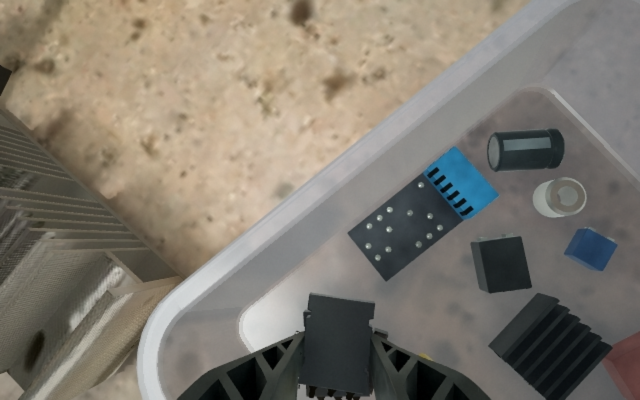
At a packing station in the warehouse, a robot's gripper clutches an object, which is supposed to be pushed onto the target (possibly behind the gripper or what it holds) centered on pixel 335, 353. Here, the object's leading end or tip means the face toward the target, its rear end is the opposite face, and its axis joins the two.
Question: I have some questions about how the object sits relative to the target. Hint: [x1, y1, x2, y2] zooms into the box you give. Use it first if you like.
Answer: [240, 220, 420, 400]
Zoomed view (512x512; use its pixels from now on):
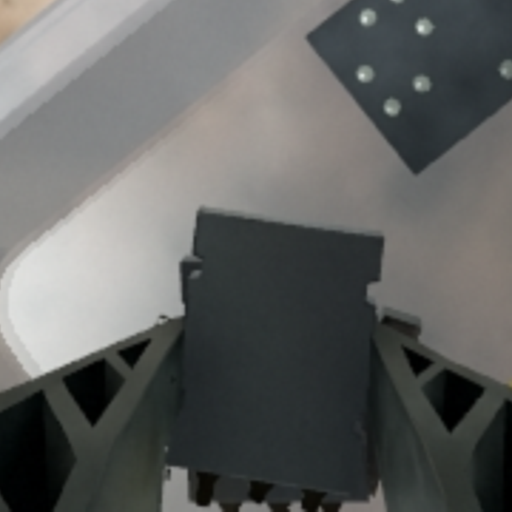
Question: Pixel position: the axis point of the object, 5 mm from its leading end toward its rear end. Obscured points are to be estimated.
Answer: (274, 351)
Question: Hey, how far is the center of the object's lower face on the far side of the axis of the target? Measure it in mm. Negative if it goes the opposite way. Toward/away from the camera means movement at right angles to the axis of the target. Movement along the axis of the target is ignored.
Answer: -5.1
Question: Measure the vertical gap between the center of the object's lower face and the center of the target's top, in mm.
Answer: 3.2 mm
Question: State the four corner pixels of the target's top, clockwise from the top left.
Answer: (178, 261), (356, 256), (370, 504), (187, 504)
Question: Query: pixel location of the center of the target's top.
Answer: (272, 380)
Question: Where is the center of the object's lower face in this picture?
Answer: (276, 339)
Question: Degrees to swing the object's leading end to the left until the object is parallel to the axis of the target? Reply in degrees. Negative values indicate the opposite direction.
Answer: -1
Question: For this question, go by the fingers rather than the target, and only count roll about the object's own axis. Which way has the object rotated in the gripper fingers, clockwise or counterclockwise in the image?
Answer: Clockwise
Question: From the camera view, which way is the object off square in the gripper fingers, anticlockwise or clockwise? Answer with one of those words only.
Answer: clockwise
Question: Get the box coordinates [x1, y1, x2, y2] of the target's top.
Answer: [178, 256, 370, 504]
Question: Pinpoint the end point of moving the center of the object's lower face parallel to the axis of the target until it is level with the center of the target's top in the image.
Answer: (278, 332)
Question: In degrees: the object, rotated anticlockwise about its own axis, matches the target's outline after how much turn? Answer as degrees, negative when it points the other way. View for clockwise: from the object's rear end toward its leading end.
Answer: +10
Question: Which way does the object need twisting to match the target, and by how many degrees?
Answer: Counterclockwise, 10°
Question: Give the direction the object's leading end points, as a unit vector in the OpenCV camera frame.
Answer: [0.08, 0.12, 0.99]
